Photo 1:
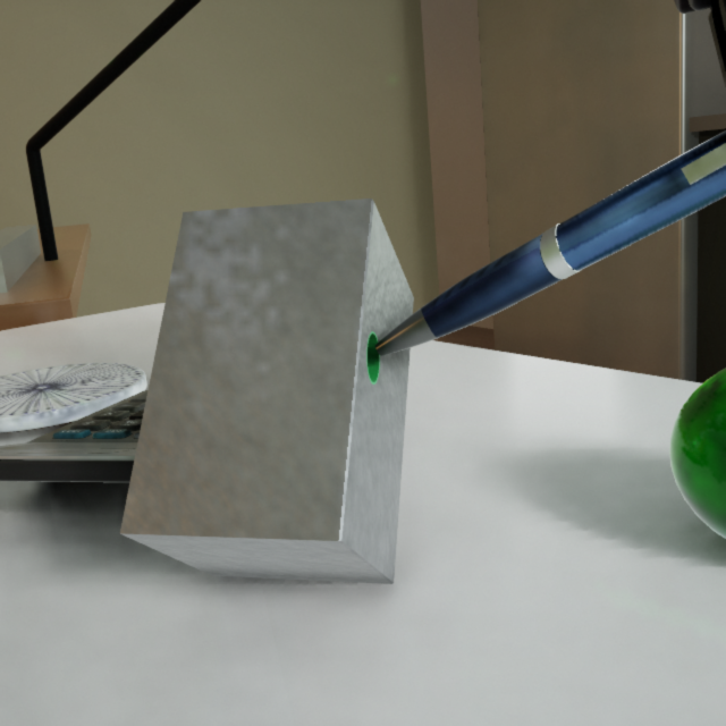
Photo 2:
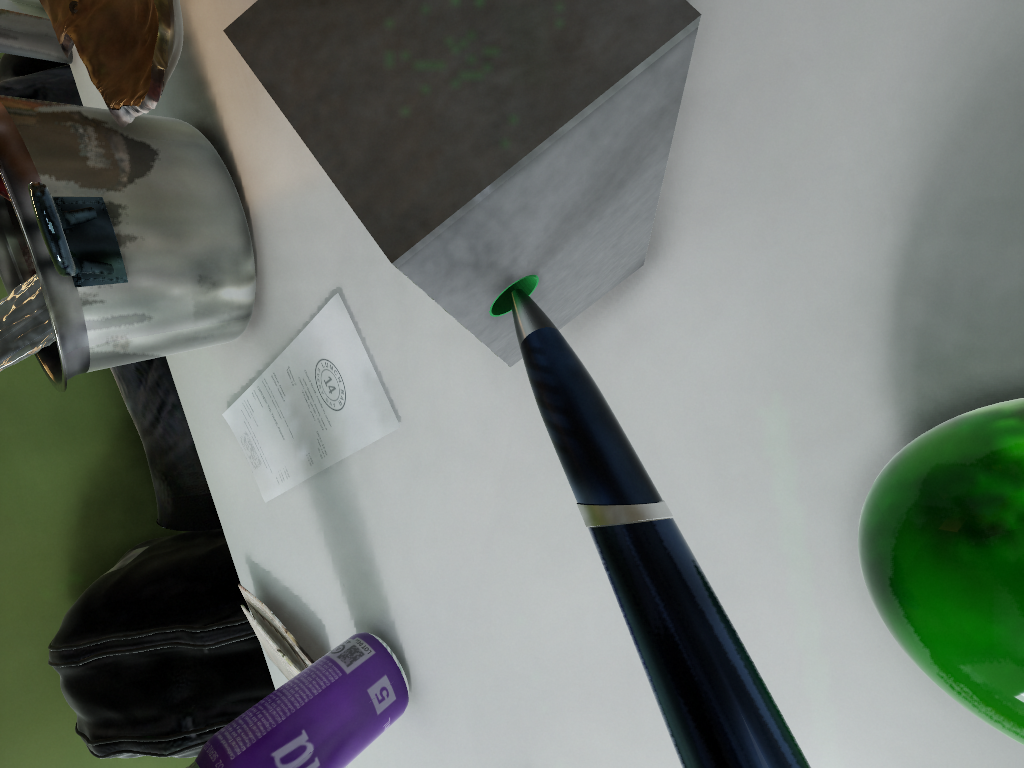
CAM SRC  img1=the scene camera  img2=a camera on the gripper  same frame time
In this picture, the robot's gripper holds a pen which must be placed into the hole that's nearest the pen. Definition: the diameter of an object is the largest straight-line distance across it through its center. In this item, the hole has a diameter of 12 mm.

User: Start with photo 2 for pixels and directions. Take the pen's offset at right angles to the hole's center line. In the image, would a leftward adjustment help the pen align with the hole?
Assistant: Yes
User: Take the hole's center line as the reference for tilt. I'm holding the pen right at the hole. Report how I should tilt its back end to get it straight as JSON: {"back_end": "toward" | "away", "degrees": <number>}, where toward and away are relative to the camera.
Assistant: {"back_end": "away", "degrees": 24.9}
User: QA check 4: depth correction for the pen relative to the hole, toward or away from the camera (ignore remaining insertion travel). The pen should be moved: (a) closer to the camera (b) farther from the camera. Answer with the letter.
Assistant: b
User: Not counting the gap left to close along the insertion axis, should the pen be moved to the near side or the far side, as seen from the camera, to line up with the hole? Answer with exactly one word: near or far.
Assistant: far
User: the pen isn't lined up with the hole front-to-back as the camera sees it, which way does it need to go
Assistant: back, away from the camera
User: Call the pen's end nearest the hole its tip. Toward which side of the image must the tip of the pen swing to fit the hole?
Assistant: Left
